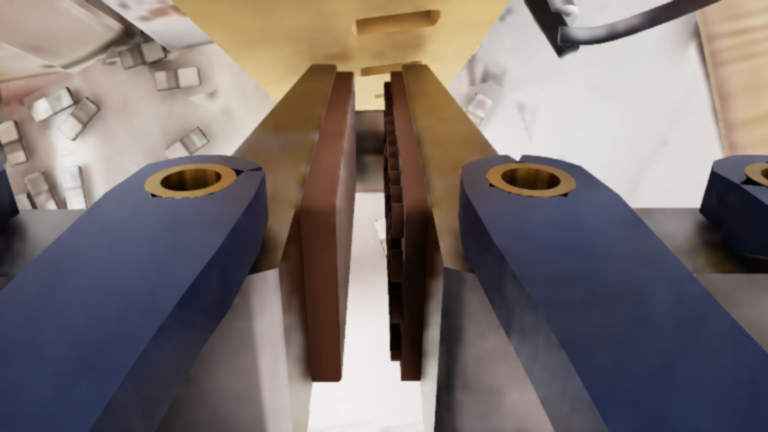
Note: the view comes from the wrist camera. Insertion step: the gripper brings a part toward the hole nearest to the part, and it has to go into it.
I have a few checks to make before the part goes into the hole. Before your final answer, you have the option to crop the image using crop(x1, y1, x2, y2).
crop(270, 0, 500, 230)
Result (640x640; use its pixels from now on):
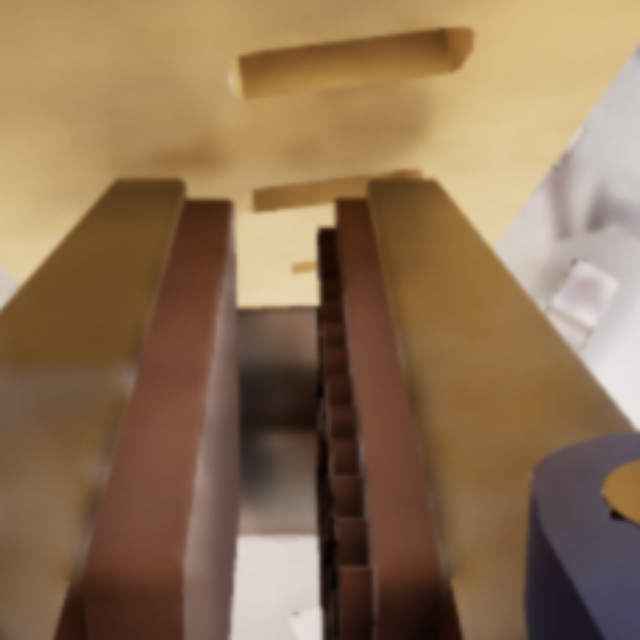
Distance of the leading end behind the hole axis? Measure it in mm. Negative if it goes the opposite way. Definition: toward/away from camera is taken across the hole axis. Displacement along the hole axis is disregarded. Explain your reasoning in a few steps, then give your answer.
Leading end at [273, 308], hole at [333, 191]
Gap along the axis ≈ 7.9 mm
Pushed straight in, it lands at [257, 189]
Its miss has a component of 12.0 px toward the viewer
Scale that way ≈ 3.22 px/mm
Offset = 12.0 / 3.22 = 3.7 mm
Answer: -3.7
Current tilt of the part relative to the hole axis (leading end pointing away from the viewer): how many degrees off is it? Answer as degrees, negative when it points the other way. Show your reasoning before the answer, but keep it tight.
If it were straight, the part would be seen about 82° from end-on
It's seen about 78° from end-on
Its back end leans 82 - 78 = 4° toward the viewer, so its leading end points away from the viewer
Answer: 4
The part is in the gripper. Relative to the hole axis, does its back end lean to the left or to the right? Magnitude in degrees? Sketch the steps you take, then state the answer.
Leading end at [273, 308]
10 mm back along its center line: [277, 458]
If it were straight, that would be at [292, 458]
The difference has a component of 15.3 px to the left
At about 15.03 px/mm, that's 15.3 / 15.03 = 1.0 mm
Its back end leans asin(1.0 / 10) = 6° that way, so its leading end points to the right
Answer: 6° left
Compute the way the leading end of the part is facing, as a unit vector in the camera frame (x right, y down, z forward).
[-0.03, -1.00, 0.03]
